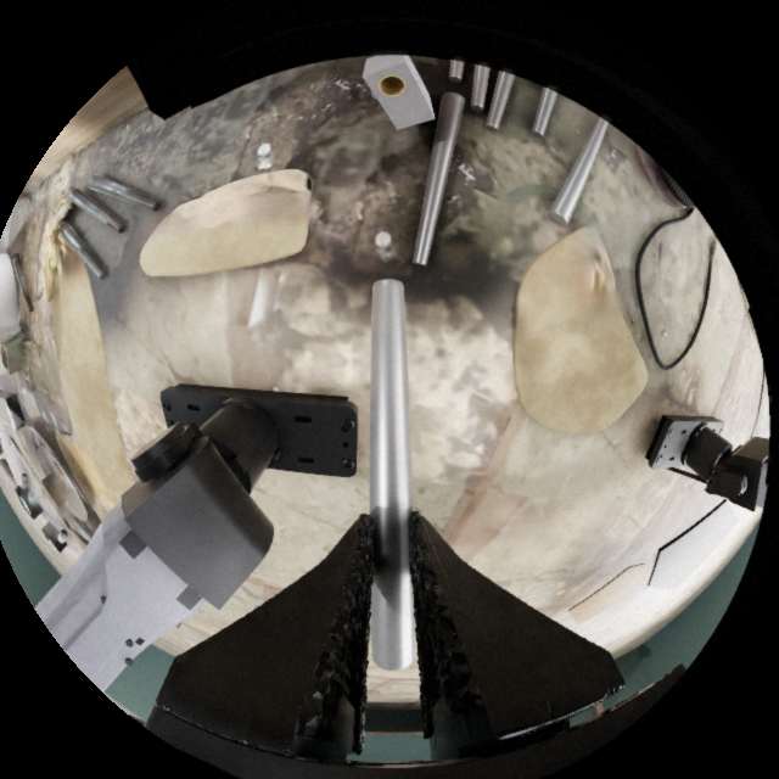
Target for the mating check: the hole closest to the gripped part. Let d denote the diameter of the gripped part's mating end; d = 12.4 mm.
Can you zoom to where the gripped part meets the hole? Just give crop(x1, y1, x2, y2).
crop(190, 0, 660, 470)
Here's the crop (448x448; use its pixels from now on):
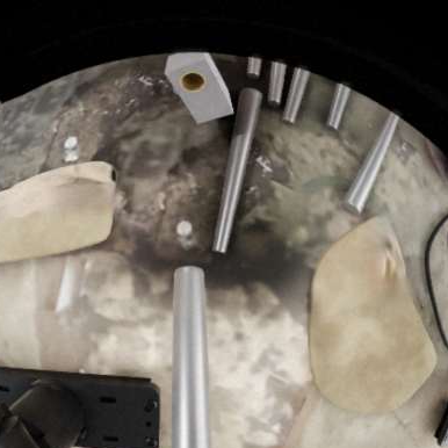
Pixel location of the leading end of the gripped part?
[189, 270]
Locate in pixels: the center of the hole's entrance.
[192, 82]
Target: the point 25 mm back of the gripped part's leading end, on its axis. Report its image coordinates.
[190, 339]
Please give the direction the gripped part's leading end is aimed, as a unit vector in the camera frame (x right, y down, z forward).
[-0.01, -1.00, 0.04]
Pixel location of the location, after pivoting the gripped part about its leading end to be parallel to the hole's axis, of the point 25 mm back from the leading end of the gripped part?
[188, 338]
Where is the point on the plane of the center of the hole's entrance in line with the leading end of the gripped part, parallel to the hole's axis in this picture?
[190, 93]
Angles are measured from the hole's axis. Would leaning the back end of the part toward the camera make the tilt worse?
No
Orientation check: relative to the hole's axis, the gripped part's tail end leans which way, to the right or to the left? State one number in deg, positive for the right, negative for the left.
1
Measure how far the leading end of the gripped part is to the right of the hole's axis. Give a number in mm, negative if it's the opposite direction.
-1.6
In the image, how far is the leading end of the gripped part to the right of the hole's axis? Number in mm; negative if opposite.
-1.6
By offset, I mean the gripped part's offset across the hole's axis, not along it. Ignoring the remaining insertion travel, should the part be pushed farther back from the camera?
No.
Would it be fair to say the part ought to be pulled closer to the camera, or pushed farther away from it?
pulled
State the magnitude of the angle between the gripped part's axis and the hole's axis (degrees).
5
